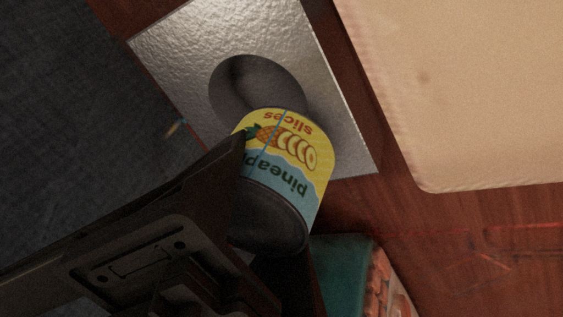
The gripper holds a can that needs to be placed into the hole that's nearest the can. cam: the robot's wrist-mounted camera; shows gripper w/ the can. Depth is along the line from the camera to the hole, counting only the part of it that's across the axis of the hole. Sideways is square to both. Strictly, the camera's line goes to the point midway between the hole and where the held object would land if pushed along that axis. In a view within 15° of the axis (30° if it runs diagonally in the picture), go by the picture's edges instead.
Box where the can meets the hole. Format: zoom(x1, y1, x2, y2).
zoom(160, 20, 410, 270)
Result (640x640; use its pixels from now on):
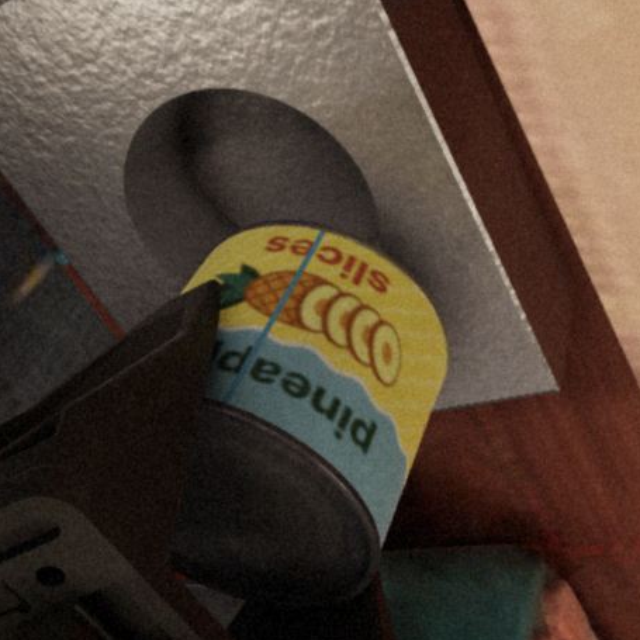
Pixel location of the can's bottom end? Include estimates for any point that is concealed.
(318, 331)
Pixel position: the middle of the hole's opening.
(247, 217)
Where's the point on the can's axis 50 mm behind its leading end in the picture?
(236, 492)
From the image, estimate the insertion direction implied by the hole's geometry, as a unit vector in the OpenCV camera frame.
[0.30, -0.65, 0.70]
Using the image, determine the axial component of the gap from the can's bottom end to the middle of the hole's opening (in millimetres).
14 mm
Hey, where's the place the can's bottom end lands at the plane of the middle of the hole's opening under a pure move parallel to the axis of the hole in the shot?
(334, 297)
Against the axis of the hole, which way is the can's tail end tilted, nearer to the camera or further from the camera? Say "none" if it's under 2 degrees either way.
Further
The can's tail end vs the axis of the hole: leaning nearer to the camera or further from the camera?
Further
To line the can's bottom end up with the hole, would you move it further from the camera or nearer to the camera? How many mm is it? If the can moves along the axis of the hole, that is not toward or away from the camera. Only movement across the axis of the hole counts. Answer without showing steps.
Nearer, 8 mm
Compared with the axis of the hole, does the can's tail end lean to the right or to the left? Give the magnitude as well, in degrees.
Left, 1 degree
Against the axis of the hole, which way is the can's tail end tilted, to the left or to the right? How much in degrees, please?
Left, 1 degree
